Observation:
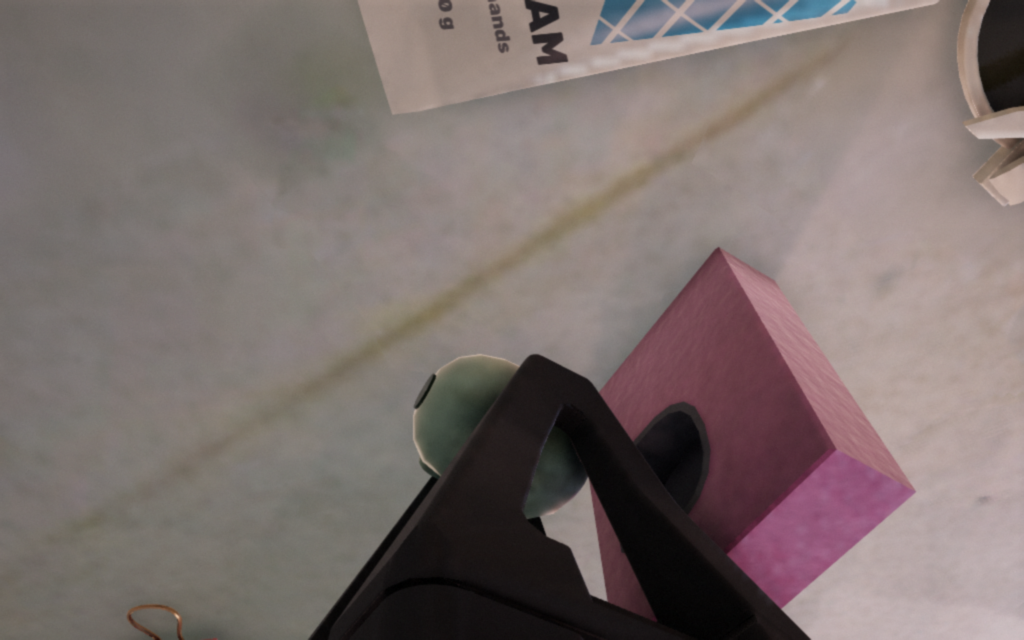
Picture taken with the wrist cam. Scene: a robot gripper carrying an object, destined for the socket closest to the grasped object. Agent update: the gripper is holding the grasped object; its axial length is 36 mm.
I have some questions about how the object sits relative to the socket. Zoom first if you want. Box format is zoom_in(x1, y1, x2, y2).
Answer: zoom_in(340, 250, 730, 640)
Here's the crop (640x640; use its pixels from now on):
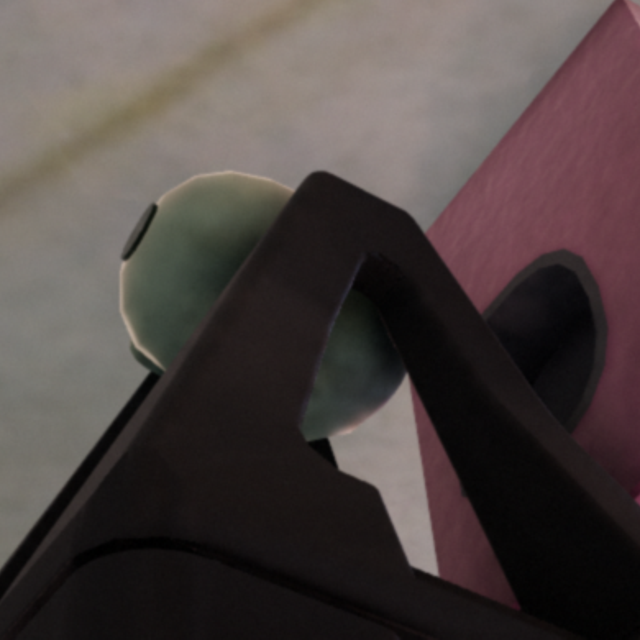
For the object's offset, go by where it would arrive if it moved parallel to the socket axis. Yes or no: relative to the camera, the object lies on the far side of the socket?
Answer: Yes
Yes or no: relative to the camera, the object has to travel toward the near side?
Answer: Yes
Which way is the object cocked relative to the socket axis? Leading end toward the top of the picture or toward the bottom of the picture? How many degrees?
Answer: Down, 4 degrees
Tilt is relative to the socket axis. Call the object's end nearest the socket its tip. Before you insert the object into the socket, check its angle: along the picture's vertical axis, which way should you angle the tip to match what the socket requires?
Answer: Up
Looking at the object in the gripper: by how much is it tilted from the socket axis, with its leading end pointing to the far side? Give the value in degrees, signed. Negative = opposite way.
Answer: -6
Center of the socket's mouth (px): (519, 372)
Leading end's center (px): (394, 376)
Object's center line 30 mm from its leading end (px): (181, 256)
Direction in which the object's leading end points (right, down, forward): [0.85, 0.51, 0.16]
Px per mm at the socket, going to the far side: 4.2
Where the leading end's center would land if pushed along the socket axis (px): (494, 422)
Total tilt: 8 degrees
